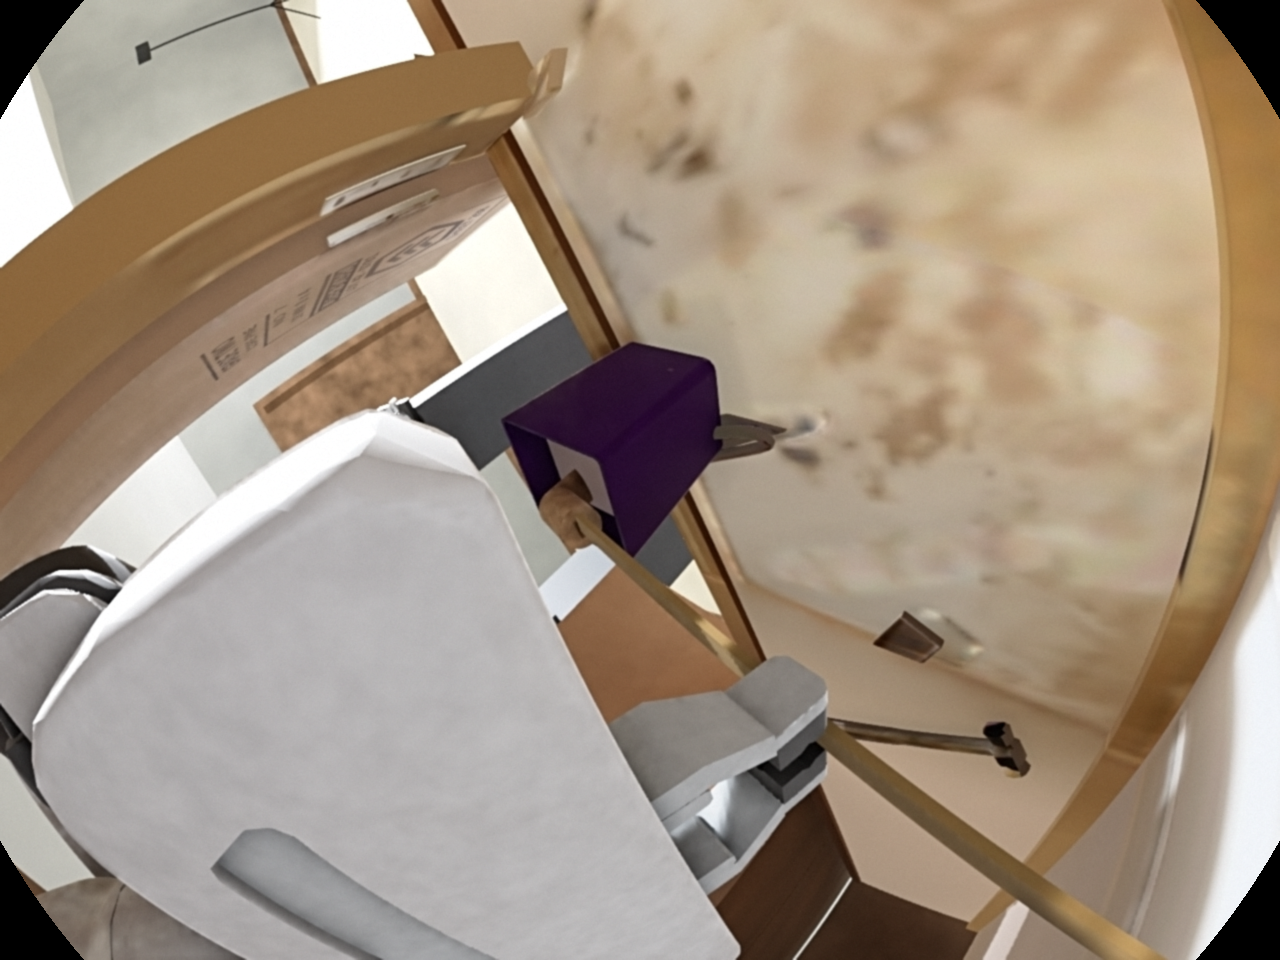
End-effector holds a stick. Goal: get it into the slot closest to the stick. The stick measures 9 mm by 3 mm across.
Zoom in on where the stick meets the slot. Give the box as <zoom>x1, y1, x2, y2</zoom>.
<zoom>530, 460, 630, 560</zoom>
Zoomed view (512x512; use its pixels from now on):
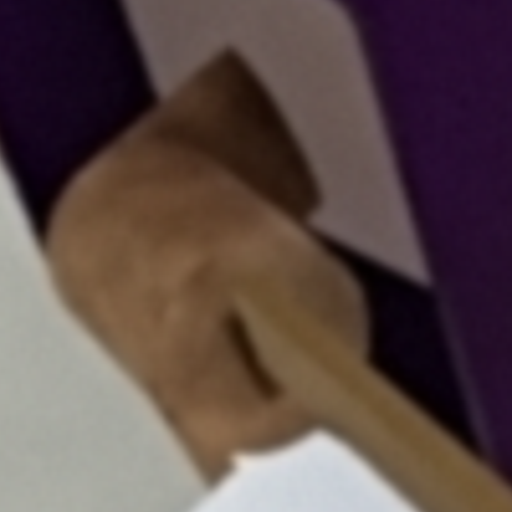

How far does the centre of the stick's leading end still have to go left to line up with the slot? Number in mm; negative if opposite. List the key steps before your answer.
Leading end at (259, 318), slot at (263, 348)
Gap along the axis ≈ 12.0 mm
Pushed straight in, it lands at (214, 277)
Its miss has a component of 46.0 px left
Scale that way ≈ 9.83 px/mm
Offset = 46.0 / 9.83 = 4.7 mm
Answer: -4.7

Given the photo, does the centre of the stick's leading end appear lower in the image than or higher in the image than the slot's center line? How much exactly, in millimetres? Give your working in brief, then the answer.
Leading end at (259, 318), slot at (263, 348)
Gap along the axis ≈ 12.0 mm
Pushed straight in, it lands at (214, 277)
Its miss has a component of 78.9 px up in the image
Scale that way ≈ 9.72 px/mm
Offset = 78.9 / 9.72 = 8.1 mm
Answer: 8.1 mm higher

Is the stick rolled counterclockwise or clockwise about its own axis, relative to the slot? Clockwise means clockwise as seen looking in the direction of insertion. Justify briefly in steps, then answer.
Across its leading end, its midline runs from (245, 325) to (274, 310)
Matched to the slot, that would run from (246, 327) to (273, 309)
So it's rolled about 8° clockwise
Answer: Clockwise

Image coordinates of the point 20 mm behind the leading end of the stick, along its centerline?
(346, 397)

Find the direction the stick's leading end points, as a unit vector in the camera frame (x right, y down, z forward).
[-0.47, -0.26, 0.84]

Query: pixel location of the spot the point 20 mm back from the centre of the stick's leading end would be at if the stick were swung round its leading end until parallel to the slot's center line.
(345, 393)

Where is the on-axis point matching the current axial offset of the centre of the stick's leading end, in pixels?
(310, 391)
